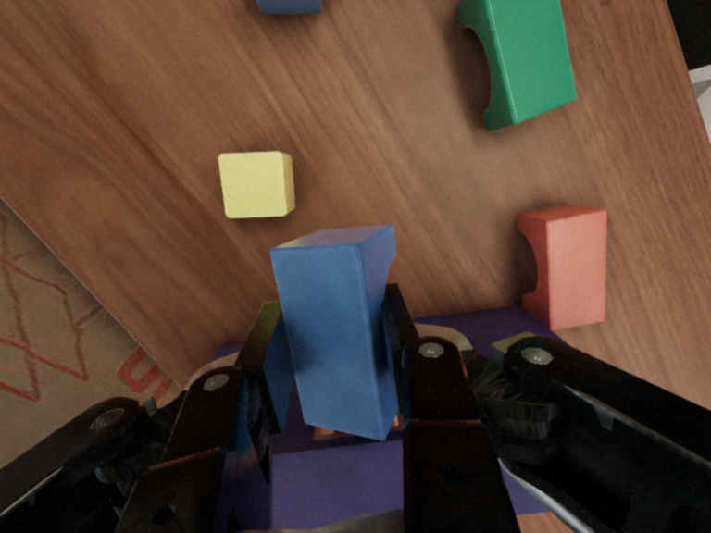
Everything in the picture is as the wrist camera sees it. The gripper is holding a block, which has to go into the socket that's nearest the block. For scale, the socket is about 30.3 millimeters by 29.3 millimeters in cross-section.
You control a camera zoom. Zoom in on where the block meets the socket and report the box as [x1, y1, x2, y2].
[150, 140, 540, 530]
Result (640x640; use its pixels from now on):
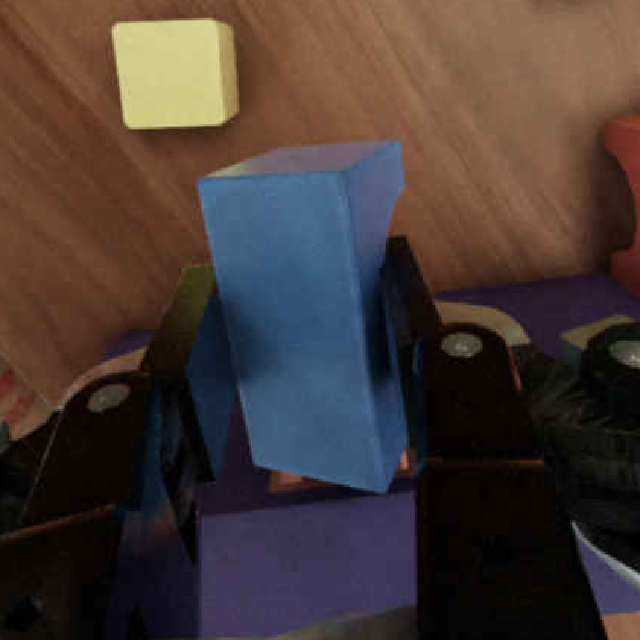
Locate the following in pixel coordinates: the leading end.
(345, 431)
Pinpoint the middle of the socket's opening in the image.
(341, 430)
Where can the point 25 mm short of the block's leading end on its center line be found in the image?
(329, 326)
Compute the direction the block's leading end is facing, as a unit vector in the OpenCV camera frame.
[0.13, 0.96, 0.25]
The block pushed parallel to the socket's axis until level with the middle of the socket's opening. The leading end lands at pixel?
(352, 478)
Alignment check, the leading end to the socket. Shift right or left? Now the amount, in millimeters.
1 mm left
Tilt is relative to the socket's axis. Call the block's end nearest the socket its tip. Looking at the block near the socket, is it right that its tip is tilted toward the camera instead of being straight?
Yes
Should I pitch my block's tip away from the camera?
Yes.
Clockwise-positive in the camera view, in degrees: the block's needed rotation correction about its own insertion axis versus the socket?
-24.9°
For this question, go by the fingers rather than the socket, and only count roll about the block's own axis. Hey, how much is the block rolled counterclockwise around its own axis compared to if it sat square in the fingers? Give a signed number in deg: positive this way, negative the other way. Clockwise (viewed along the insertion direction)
-26.5
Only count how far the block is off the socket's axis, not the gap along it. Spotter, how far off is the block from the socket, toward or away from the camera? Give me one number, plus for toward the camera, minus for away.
+16 mm
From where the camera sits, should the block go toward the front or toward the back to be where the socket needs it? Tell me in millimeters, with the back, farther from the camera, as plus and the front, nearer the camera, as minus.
+16 mm
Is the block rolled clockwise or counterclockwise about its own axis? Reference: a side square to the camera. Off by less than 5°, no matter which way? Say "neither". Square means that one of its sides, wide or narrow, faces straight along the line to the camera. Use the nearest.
Clockwise
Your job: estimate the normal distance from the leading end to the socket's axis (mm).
16
